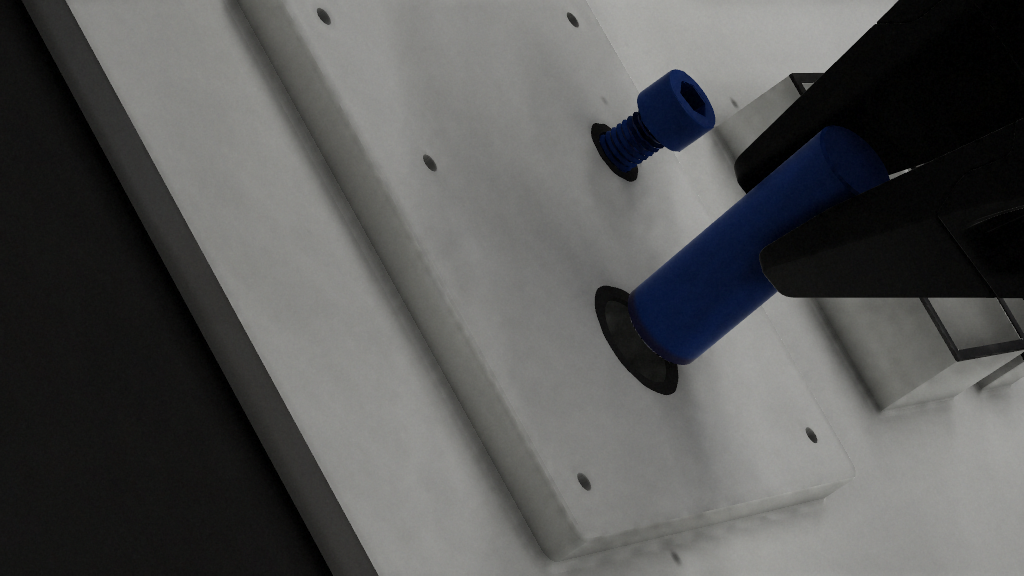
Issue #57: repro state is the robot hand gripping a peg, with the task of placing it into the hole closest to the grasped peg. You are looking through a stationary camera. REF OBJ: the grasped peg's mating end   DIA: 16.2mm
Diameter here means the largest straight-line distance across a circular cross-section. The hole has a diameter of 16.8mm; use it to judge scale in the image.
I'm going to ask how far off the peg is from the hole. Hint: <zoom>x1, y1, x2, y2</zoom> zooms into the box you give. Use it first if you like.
<zoom>430, 40, 940, 550</zoom>
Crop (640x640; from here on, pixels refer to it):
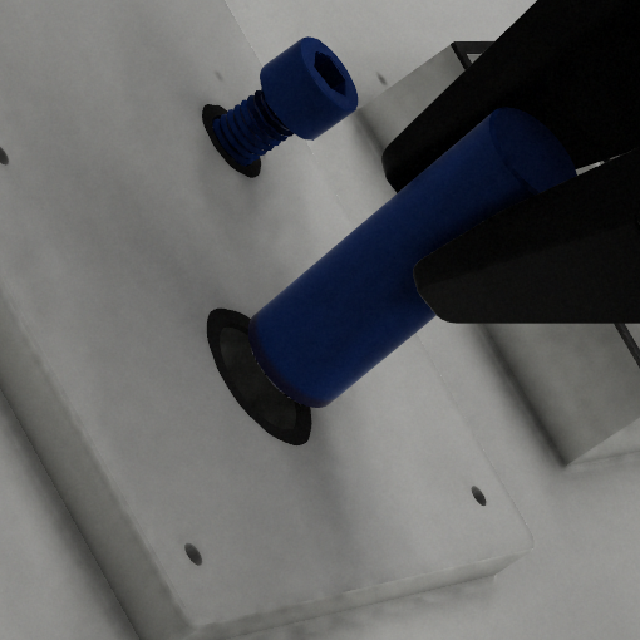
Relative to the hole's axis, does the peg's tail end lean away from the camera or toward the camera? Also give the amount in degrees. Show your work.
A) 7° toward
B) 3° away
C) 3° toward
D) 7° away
Leading end at x=289, y=361
30 mm back along its center line: x=435, y=238
If it were straight, that would be at x=456, y=247
The difference has a component of 10.2 px toward the camera
At about 2.76 px/mm, that's 10.2 / 2.76 = 3.7 mm
Its tail end leans asin(3.7 / 30) = 7° that way, so its leading end points away from the camera
Answer: A
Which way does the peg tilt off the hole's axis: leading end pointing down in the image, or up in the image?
Down
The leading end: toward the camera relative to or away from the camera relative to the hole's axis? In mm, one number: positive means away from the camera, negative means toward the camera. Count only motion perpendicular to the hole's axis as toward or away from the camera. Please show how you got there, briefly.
Leading end at x=289, y=361, hole at x=260, y=376
Gap along the axis ≈ 4.0 mm
Pushed straight in, it lands at x=268, y=375
Its miss has a component of 6.7 px away from the camera
Scale that way ≈ 2.99 px/mm
Offset = 6.7 / 2.99 = 2.2 mm
Answer: +2.2
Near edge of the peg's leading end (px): x=265, y=378
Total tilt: 9°
